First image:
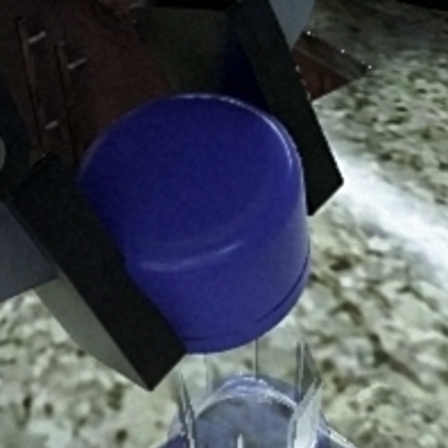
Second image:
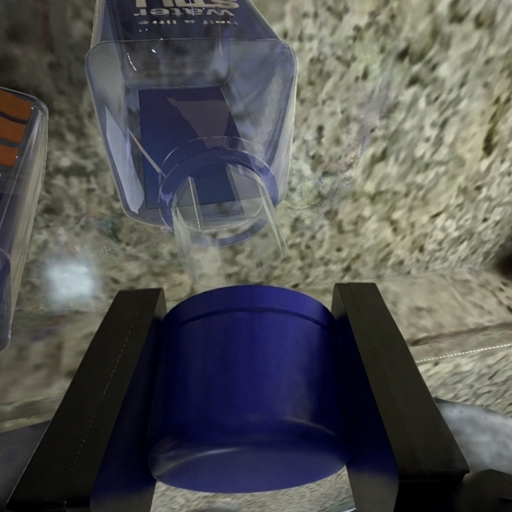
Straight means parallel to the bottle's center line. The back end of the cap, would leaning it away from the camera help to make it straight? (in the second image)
No

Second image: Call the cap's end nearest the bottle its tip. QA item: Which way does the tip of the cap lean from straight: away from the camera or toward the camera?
The tip leans 1.7° toward the camera.

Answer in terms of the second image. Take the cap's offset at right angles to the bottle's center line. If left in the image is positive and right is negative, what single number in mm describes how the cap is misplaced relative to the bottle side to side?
+1.6 mm

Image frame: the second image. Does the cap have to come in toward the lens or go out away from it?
out

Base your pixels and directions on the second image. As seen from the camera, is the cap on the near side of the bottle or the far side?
near

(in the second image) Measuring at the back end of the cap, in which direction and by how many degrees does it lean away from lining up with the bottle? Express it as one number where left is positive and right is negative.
+12.5°

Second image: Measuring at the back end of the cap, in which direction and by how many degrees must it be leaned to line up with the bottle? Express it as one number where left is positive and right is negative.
-12.5°

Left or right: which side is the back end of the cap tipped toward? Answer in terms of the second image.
Left
